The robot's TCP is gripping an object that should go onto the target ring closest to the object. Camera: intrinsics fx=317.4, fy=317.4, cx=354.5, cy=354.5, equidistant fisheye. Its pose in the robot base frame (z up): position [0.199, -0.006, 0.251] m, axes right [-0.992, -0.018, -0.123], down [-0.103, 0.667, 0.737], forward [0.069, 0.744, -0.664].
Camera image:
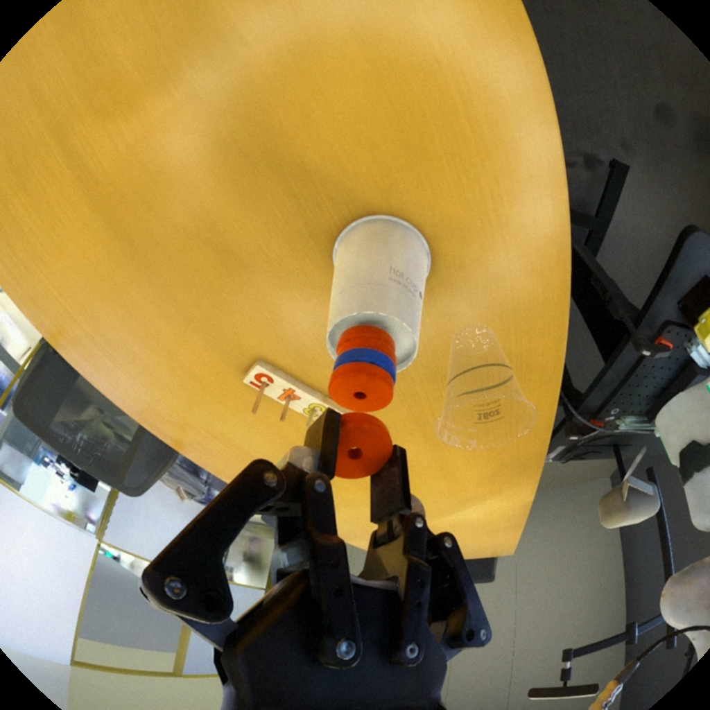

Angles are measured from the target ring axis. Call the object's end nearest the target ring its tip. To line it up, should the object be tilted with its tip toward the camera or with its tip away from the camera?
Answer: Tilt it 25.9° with its tip toward the camera.

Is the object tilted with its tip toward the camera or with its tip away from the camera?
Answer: It's tilted 25.9° with its tip away from the camera.

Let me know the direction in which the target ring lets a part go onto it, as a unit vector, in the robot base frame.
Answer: [0.00, 0.00, -1.00]

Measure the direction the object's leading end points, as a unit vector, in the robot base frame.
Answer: [0.20, 0.42, -0.88]

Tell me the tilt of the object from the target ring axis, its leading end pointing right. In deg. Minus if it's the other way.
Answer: -10.5

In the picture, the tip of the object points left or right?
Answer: left

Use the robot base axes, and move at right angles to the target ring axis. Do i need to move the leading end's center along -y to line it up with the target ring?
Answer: No

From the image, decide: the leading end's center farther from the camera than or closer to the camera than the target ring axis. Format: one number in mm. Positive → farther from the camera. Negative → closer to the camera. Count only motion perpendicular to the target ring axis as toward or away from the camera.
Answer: -2.3

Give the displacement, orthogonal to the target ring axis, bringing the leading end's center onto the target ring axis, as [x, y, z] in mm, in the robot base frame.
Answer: [-0.1, 2.3, 0.0]
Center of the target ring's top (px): (360, 396)
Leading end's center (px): (353, 441)
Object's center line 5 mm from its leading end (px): (354, 447)
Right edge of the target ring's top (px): (392, 400)
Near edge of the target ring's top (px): (362, 375)
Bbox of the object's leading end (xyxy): [316, 410, 389, 467]
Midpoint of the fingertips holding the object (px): (357, 436)
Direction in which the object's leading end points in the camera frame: [-0.10, -0.39, 0.91]
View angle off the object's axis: 39.1 degrees

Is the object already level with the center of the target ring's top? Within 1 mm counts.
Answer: No
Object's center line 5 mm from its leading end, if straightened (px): (351, 450)
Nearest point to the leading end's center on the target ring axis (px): (353, 443)
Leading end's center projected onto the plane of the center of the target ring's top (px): (359, 393)
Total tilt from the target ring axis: 27.9 degrees
